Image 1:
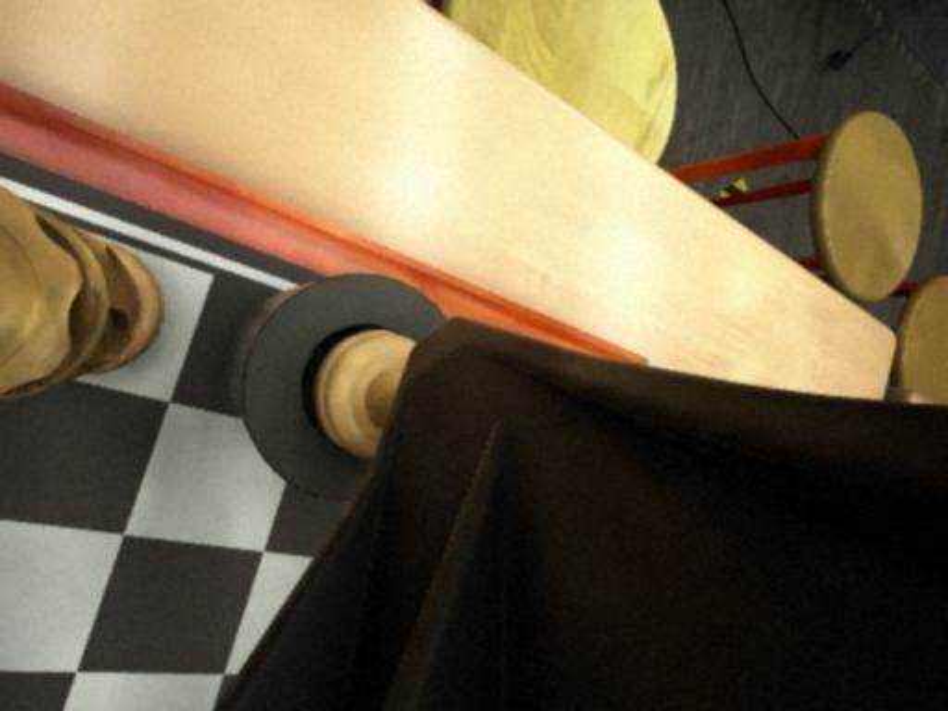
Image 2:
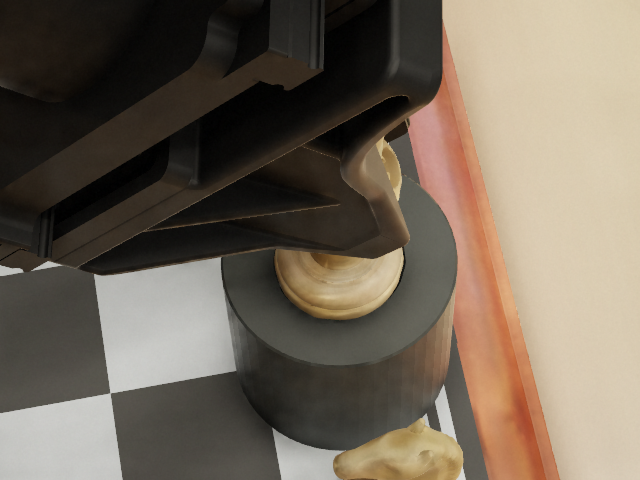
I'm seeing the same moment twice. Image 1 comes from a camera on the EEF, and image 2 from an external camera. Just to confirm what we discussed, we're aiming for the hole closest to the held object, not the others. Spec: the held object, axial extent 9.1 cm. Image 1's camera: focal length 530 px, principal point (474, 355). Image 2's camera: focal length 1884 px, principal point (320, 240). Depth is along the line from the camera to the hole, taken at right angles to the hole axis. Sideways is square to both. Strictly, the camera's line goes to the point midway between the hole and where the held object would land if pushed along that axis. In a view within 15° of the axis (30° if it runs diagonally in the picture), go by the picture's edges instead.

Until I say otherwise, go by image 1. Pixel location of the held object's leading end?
(373, 392)
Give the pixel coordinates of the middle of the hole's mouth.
(366, 388)
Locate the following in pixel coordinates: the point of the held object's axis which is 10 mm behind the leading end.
(390, 398)
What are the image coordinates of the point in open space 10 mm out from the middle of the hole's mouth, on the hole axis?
(379, 393)
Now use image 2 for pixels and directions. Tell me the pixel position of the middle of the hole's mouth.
(339, 258)
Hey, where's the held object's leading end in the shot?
(338, 262)
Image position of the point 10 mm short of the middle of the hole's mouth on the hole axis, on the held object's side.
(338, 239)
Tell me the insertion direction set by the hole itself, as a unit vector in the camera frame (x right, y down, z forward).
[0.02, 0.46, 0.89]
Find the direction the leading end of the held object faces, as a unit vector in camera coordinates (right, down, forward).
[0.00, 0.39, 0.92]
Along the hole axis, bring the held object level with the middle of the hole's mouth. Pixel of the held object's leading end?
(338, 264)
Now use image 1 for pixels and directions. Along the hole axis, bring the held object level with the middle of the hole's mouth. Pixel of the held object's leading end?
(372, 391)
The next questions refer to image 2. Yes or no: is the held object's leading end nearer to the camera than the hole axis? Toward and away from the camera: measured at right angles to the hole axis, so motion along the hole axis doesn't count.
Yes
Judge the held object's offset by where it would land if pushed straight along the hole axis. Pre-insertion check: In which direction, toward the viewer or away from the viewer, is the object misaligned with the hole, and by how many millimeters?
Toward the viewer, 2 mm
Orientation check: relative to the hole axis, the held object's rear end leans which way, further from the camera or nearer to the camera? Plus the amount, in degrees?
5 deg nearer
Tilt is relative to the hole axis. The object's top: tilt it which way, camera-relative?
Away from the camera.
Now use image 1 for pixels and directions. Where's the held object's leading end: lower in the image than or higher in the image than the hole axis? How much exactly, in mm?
0 mm
